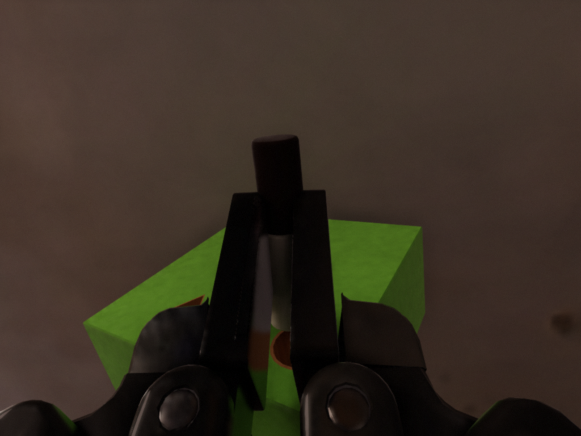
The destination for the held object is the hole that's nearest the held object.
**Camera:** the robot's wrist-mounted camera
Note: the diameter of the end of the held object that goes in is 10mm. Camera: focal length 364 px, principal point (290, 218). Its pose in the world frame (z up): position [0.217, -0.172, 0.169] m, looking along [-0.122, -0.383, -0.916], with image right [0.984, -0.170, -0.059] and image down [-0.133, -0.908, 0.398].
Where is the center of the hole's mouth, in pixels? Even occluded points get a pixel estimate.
(303, 344)

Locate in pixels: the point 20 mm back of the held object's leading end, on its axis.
(285, 246)

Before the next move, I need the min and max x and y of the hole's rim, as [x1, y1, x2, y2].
[273, 323, 333, 367]

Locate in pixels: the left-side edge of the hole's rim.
(273, 350)

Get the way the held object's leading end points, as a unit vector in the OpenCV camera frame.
[0.05, 0.93, 0.36]

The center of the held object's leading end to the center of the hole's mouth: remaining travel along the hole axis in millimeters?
6.8 mm

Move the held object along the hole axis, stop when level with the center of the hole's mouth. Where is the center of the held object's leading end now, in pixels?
(294, 340)

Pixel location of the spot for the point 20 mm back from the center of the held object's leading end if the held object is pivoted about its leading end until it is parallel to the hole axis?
(274, 249)

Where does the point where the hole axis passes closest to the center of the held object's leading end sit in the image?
(298, 322)

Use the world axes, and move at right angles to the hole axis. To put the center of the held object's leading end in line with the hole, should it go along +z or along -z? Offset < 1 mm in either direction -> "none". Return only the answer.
+z

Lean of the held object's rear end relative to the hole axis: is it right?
yes

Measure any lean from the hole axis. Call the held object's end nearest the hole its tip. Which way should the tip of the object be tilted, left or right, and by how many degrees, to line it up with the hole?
Right, 7 degrees

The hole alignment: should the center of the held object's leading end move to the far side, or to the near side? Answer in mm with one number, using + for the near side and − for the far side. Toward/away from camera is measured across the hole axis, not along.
1.8

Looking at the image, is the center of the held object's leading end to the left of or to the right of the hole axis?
left

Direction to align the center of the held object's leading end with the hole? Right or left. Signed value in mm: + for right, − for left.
2.0

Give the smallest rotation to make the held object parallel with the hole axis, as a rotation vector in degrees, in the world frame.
[2, 0, 7]

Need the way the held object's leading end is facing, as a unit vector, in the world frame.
[-0.12, -0.99, 0.04]
